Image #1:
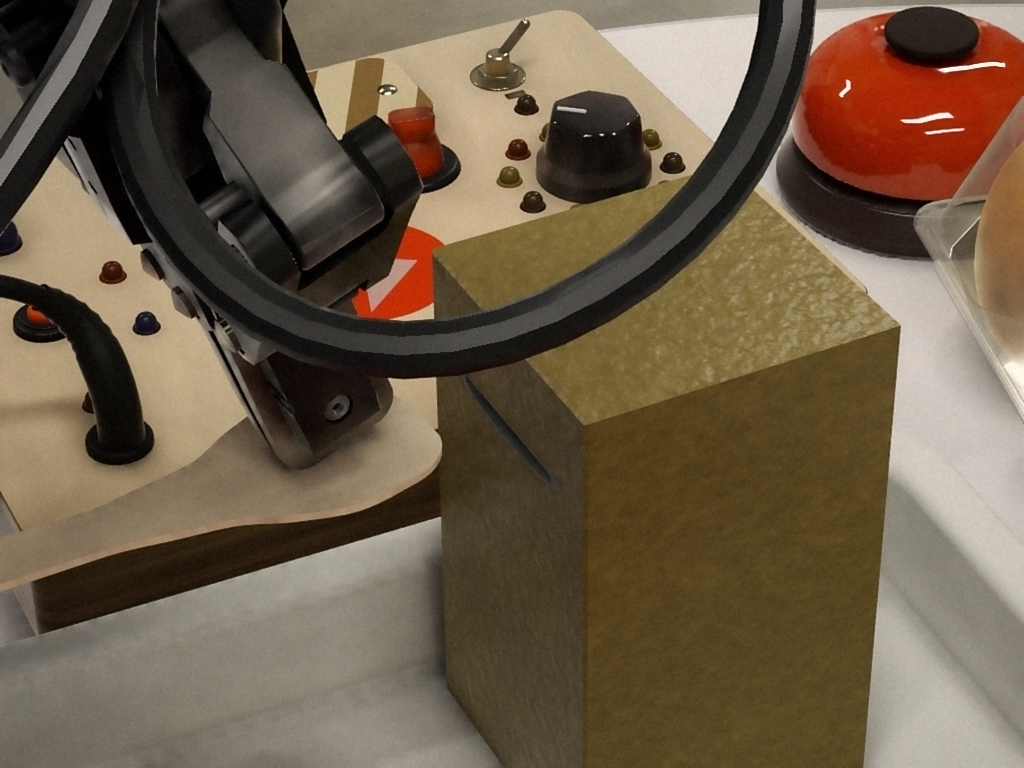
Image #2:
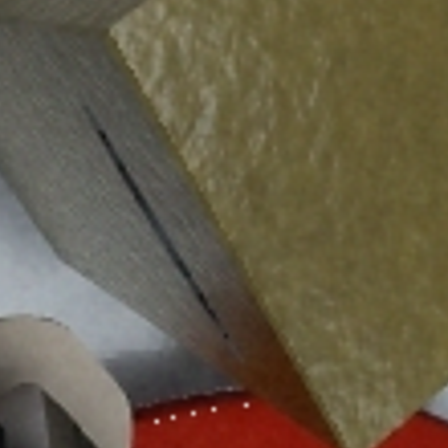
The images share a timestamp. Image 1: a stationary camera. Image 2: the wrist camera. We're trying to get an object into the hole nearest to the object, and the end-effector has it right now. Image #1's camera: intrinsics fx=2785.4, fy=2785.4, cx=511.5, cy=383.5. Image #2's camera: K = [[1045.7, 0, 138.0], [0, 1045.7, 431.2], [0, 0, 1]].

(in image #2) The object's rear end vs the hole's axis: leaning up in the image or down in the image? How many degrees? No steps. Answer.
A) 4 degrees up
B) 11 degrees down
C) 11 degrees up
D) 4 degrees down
D
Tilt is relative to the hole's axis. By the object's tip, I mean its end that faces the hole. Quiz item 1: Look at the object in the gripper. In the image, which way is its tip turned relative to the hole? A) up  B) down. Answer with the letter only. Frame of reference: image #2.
A
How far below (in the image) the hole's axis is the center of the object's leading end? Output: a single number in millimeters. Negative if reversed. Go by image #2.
6
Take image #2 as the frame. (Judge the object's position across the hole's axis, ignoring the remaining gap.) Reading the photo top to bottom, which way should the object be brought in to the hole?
Toward the top
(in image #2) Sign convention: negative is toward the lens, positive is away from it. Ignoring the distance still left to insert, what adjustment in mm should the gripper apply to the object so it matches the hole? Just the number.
7
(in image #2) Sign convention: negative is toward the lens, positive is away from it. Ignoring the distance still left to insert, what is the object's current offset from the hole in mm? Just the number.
-7
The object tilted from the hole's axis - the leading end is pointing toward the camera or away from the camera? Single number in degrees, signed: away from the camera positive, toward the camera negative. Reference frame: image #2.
0
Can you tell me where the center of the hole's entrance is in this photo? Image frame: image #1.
(507, 432)
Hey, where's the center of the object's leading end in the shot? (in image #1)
(424, 422)
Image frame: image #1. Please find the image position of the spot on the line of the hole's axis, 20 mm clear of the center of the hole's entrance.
(401, 466)
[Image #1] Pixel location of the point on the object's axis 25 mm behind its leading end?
(290, 466)
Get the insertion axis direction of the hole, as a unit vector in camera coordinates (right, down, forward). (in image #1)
[0.89, -0.27, 0.36]
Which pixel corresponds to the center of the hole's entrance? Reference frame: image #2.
(166, 241)
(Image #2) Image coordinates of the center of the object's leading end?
(97, 361)
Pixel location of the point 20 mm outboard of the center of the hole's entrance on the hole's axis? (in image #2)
(36, 345)
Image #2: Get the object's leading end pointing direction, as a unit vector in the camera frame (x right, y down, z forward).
[0.72, -0.69, 0.09]
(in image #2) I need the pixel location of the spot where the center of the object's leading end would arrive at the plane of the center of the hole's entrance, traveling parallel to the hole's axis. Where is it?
(208, 272)
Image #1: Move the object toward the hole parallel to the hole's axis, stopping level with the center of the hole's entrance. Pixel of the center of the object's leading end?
(512, 395)
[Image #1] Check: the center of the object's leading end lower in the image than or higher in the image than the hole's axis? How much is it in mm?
6 mm higher
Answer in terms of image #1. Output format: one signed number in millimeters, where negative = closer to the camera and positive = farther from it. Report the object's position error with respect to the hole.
-7
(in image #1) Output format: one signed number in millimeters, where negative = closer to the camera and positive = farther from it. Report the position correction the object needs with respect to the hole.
7
